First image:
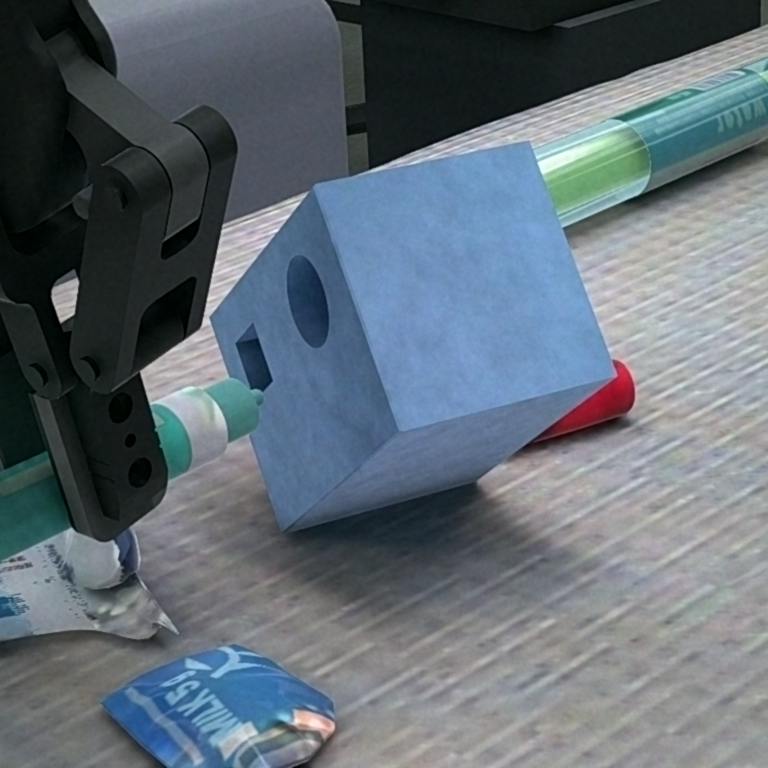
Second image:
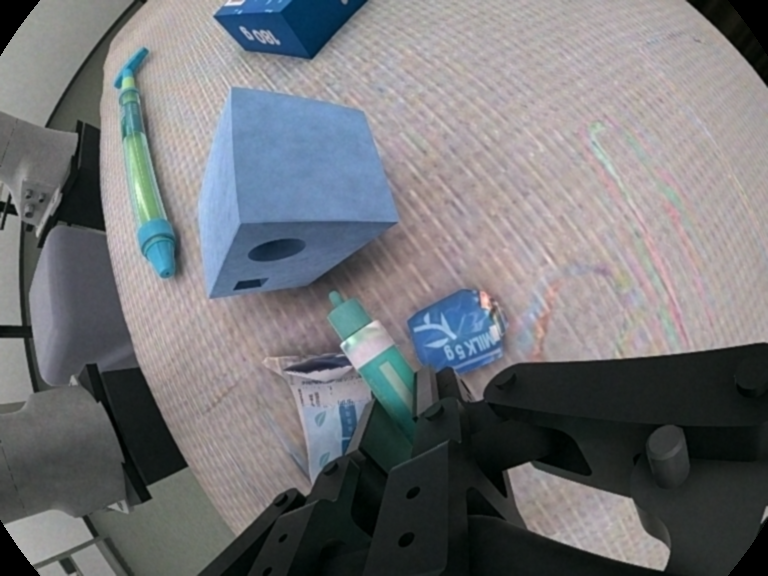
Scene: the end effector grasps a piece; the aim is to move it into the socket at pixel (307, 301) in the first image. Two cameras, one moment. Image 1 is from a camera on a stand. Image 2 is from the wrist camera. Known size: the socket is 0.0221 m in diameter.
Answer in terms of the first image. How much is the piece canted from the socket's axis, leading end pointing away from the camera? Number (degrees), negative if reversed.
+18
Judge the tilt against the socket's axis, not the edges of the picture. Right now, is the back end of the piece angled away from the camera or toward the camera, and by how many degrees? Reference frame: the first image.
Toward the camera, 18 degrees
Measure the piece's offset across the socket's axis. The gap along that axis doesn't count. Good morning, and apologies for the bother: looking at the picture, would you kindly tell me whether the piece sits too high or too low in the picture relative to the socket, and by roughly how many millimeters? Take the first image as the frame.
Too low, by 18.4 mm
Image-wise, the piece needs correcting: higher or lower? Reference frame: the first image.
Higher
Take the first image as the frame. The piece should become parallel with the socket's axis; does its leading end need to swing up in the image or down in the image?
down
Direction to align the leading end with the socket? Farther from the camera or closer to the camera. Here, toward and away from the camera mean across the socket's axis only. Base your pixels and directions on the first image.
farther
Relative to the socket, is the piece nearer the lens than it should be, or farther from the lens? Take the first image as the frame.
Nearer
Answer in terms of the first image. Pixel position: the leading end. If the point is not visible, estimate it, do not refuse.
[261, 395]
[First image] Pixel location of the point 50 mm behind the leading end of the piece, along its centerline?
[96, 472]
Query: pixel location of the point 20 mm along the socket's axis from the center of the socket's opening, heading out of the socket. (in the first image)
[228, 319]
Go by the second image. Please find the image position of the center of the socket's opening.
[277, 250]
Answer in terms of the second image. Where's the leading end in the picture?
[331, 291]
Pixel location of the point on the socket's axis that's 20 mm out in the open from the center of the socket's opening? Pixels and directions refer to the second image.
[288, 303]
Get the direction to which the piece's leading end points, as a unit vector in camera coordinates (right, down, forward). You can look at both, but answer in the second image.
[-0.57, -0.80, 0.18]
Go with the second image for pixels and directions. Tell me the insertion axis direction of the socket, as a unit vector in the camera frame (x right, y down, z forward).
[-0.27, -0.95, 0.13]
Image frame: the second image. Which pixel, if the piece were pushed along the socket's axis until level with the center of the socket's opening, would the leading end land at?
[320, 248]
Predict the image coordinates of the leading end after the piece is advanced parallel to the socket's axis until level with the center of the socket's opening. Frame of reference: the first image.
[332, 377]
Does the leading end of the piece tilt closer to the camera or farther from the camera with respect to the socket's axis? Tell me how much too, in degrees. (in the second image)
farther, 8°
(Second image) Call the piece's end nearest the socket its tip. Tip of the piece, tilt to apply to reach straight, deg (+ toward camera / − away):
8°
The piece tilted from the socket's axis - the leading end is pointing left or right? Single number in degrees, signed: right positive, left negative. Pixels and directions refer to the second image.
-18
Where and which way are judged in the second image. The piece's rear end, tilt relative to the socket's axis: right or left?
right
